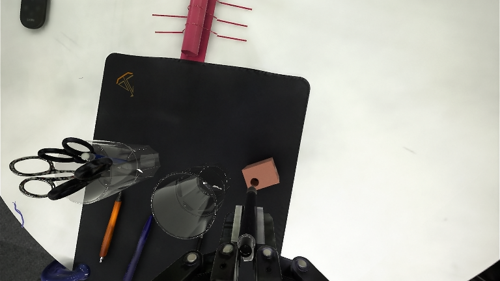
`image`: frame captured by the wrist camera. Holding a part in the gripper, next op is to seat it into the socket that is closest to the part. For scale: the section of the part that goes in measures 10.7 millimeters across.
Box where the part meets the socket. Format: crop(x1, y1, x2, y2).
crop(220, 120, 320, 220)
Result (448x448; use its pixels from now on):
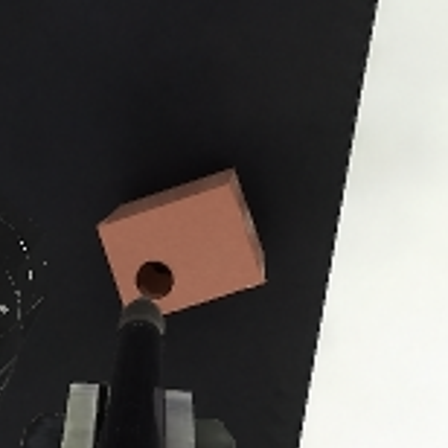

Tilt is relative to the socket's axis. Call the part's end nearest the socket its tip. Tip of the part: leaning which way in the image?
Left

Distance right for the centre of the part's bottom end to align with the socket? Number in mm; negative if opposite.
-2

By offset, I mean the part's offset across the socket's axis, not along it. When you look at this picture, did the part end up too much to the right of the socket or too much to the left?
right

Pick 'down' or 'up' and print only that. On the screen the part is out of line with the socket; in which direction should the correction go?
down

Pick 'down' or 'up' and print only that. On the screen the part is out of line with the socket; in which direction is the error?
up

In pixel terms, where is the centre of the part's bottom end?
(144,301)

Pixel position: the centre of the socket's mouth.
(154,280)

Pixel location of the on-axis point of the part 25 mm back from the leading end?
(141,327)

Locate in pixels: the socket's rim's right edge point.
(173,280)

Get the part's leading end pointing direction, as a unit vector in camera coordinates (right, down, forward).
[0.04, -0.02, 1.00]

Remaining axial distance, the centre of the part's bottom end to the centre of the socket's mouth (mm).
Can't tell exactly when looking along the axis: roughly 30 to 60 mm. A side view would help.

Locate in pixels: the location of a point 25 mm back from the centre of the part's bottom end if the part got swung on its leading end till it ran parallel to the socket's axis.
(131,325)

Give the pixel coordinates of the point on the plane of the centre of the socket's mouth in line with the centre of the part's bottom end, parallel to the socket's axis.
(161,267)
